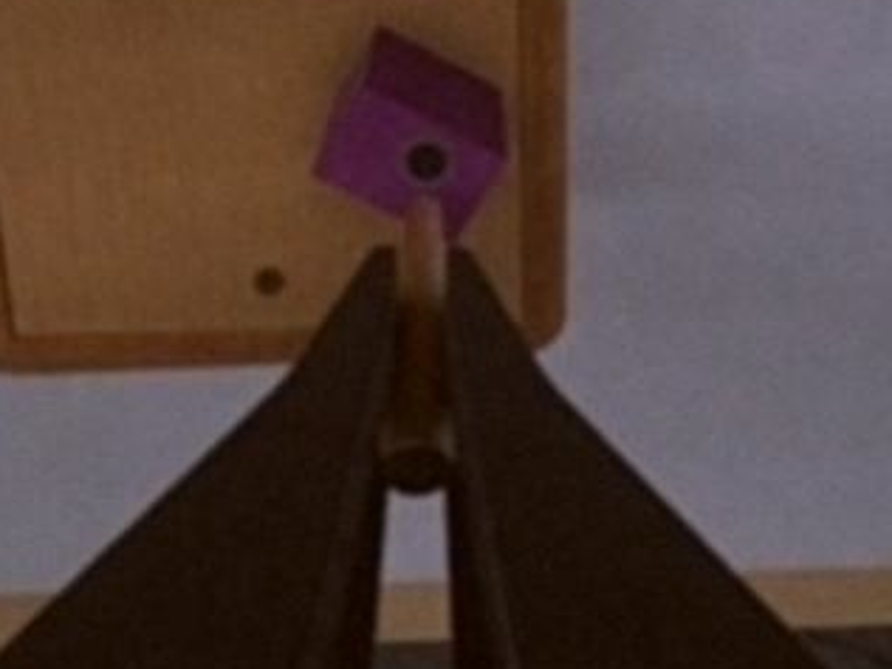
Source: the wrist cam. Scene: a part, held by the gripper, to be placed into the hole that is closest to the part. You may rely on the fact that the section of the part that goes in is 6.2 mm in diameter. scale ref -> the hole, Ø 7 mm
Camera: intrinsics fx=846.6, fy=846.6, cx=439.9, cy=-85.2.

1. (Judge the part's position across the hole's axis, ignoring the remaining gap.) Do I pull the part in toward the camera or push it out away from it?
Pull it in toward the camera, 2 mm.
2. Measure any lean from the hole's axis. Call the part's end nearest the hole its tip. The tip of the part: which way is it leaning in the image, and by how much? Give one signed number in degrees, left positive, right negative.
2°
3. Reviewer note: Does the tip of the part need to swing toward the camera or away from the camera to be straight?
The tip needs to swing 5° away from the camera.
